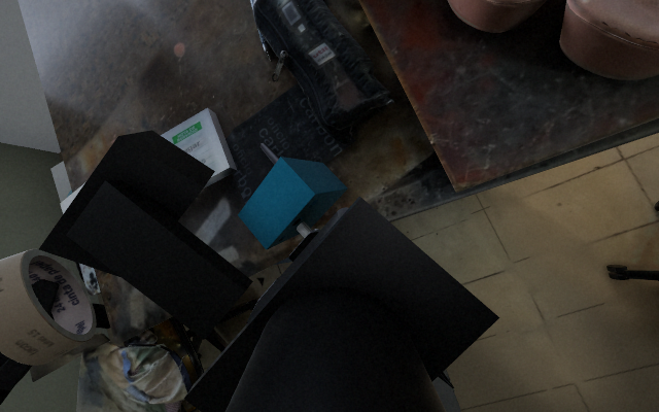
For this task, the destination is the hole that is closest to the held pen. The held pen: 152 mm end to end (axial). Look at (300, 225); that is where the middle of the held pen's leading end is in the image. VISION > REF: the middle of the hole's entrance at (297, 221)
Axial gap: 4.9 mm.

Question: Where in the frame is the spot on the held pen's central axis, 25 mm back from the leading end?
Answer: (319, 245)
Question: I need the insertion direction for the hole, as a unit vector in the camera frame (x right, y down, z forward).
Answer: [-0.67, -0.72, 0.18]
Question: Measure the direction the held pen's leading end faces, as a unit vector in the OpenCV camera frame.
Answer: [-0.68, -0.64, 0.37]
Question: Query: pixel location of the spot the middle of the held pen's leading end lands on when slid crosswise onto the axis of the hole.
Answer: (300, 225)
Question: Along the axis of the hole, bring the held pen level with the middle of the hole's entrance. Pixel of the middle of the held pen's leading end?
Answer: (297, 221)
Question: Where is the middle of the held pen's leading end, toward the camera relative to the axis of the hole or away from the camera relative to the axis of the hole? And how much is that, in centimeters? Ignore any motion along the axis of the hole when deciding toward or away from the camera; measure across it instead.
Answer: Unclear from this view: somewhere between 0.30 cm toward and 1.50 cm away. I'd look again from closer, or from another side.
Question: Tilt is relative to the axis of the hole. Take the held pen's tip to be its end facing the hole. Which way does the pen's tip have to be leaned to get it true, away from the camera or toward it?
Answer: Toward
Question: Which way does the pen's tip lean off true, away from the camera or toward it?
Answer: Away
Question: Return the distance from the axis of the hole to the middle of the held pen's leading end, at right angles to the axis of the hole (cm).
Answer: 0.04
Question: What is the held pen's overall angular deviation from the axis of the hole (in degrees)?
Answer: 12
